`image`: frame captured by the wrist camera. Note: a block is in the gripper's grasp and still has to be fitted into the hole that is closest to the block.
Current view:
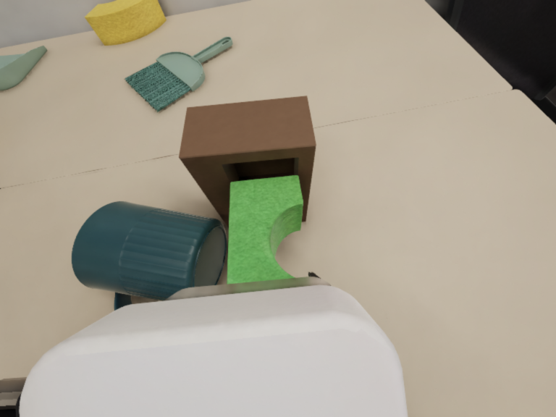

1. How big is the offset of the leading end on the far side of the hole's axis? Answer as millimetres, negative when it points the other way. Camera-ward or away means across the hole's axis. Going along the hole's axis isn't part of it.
+15.2

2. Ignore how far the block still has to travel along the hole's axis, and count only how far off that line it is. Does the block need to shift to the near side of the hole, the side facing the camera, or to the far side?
near

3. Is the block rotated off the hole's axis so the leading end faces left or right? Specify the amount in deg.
0°

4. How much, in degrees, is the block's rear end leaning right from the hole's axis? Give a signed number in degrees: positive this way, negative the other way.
0

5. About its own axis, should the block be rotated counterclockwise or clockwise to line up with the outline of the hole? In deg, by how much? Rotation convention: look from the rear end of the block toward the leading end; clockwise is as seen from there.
0°

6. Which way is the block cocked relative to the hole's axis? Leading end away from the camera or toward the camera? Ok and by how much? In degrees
away, 2°

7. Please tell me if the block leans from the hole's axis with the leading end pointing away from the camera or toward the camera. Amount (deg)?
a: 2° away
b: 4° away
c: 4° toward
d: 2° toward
a
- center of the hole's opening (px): [264, 181]
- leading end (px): [267, 195]
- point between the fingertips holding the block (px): [272, 278]
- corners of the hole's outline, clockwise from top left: [221, 164], [298, 157], [297, 194], [237, 199]
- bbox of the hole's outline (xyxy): [221, 157, 298, 199]
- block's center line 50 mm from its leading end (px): [271, 254]
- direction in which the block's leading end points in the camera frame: [-0.07, -0.88, 0.48]
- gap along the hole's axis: 3.8 mm
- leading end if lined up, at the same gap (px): [264, 185]
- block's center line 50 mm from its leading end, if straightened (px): [270, 254]
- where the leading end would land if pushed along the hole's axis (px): [267, 191]
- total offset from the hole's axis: 15.3 mm
